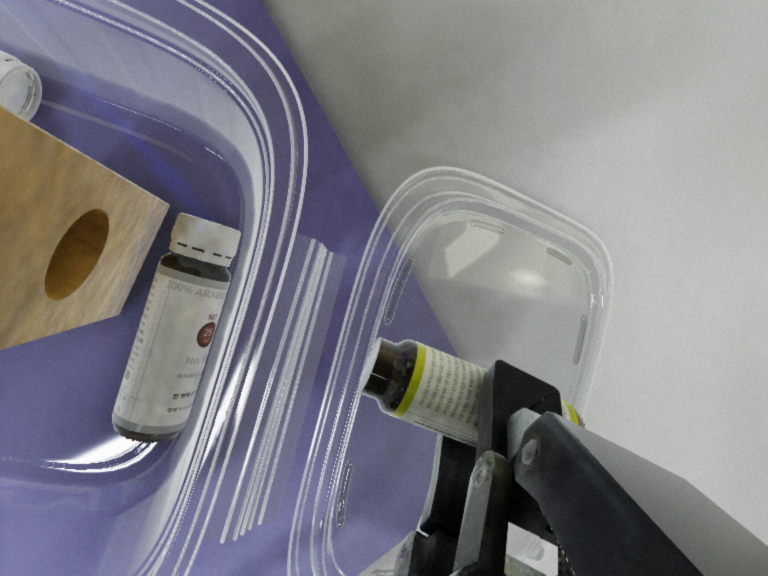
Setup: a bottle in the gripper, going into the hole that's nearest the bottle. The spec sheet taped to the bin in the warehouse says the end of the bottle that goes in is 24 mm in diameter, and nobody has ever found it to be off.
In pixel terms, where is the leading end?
(369, 364)
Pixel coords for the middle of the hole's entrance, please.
(79, 254)
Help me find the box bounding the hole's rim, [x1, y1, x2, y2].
[44, 208, 108, 300]
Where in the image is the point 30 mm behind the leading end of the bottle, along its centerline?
(455, 398)
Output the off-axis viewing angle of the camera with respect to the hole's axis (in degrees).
69.5°
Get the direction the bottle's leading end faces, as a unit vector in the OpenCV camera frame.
[-0.92, -0.38, -0.11]
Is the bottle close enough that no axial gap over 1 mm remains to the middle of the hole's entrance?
No
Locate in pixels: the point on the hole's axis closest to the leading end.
(373, 367)
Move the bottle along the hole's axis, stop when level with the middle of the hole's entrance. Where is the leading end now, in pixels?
(88, 255)
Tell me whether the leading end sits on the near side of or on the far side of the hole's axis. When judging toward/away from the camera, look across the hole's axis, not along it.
Far side
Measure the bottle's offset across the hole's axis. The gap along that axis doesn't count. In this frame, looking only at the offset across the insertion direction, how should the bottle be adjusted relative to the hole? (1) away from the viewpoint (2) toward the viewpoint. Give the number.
2
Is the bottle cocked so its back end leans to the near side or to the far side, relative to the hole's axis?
Near side
